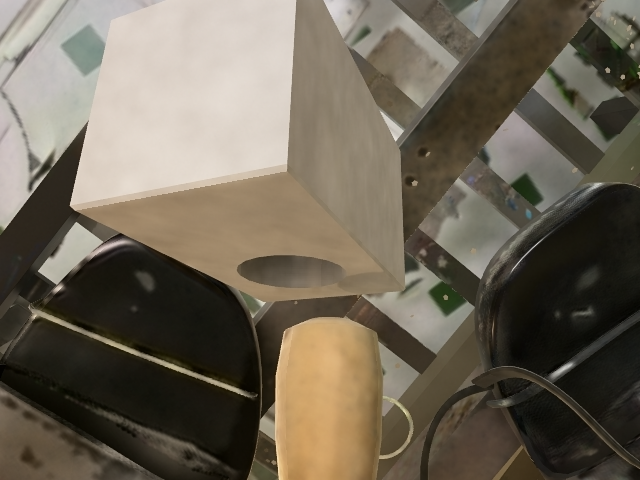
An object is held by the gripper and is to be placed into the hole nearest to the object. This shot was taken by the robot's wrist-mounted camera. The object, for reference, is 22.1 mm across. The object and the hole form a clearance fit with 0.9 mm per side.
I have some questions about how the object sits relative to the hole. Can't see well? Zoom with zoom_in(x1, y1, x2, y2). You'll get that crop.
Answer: zoom_in(170, 150, 500, 480)
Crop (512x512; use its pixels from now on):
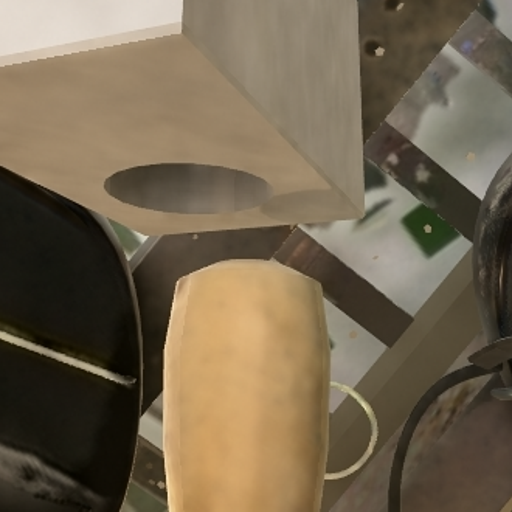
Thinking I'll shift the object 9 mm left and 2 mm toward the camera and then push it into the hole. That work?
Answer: Yes. It's already straight, so go ahead.
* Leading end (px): [249, 266]
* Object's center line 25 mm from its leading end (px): [245, 460]
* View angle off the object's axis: 78 degrees
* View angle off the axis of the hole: 73 degrees
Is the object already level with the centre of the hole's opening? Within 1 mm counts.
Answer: No
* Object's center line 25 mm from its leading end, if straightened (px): [246, 460]
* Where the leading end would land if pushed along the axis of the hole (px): [250, 197]
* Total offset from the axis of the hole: 9 mm
